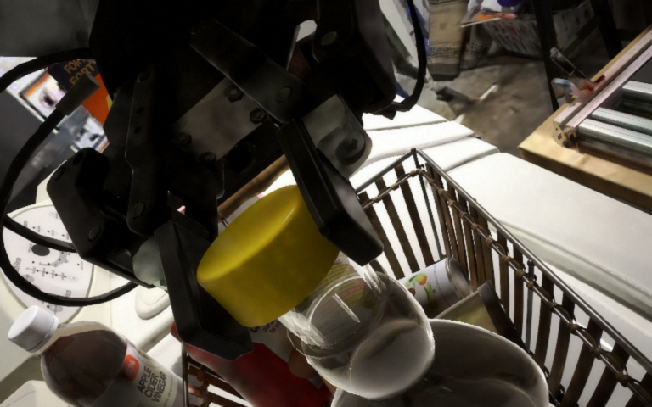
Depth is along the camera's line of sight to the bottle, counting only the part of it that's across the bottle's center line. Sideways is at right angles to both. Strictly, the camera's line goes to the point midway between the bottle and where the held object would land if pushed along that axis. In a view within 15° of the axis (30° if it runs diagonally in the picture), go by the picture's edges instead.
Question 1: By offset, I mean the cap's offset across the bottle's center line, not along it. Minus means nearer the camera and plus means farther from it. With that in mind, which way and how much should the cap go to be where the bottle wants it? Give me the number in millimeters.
+6.3 mm
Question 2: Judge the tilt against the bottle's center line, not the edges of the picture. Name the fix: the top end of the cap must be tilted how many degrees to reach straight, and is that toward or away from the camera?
14 degrees toward the camera
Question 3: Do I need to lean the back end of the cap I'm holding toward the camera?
Yes.
